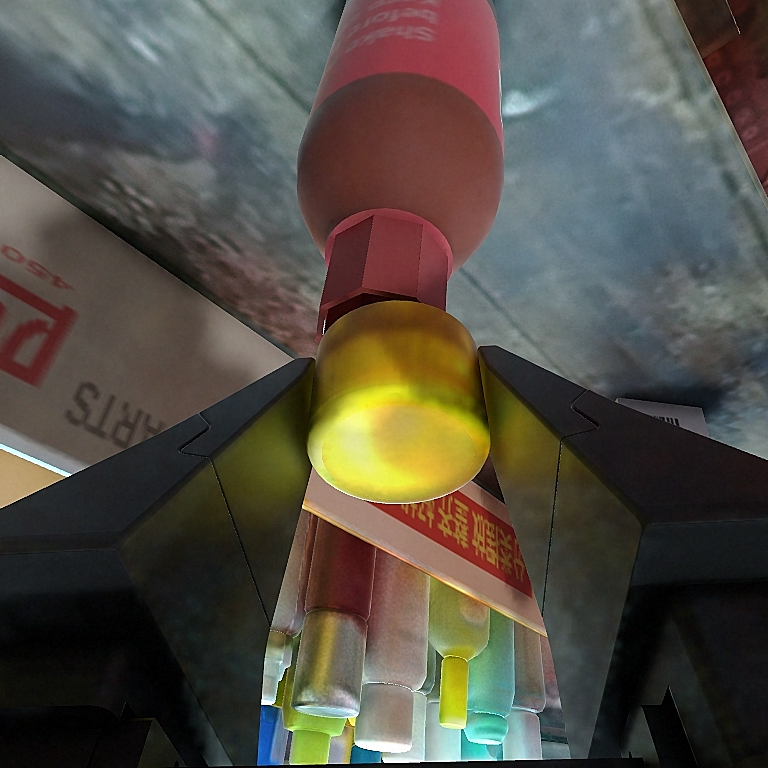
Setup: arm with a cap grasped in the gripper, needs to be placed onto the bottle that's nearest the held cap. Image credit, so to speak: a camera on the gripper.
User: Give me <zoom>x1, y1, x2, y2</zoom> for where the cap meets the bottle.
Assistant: <zoom>290, 230, 590, 530</zoom>
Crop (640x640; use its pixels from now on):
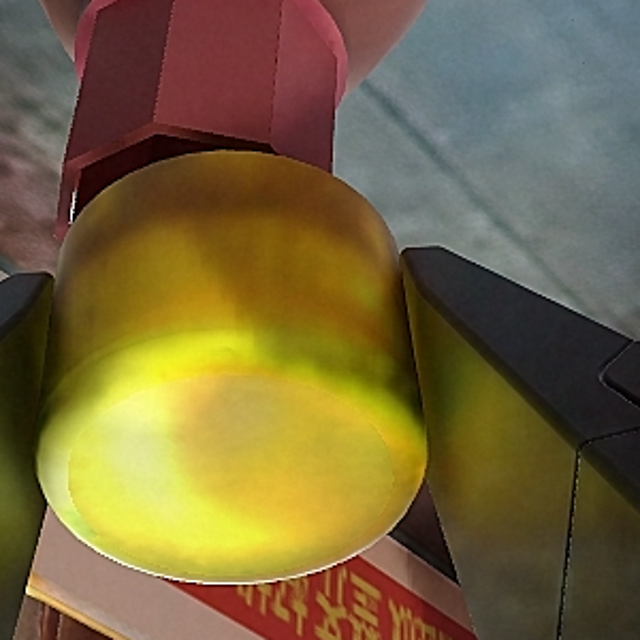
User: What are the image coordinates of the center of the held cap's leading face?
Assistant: [228, 274]
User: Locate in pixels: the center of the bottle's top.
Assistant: [188, 225]
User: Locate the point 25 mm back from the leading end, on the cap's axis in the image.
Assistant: [230, 471]
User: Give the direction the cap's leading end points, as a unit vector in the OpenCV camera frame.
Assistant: [0.01, -0.71, 0.70]
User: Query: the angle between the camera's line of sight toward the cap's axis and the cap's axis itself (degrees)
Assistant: 43°
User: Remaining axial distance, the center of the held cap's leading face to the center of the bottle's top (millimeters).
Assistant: 4.9 mm
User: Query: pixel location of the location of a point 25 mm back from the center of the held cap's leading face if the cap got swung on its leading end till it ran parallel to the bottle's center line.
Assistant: [204, 491]
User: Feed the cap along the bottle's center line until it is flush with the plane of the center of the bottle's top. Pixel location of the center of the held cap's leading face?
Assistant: [232, 237]
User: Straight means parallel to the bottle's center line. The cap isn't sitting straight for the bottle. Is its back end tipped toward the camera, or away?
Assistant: Toward
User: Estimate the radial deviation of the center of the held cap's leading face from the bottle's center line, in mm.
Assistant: 4.7 mm
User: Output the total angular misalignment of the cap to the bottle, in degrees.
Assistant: 9°
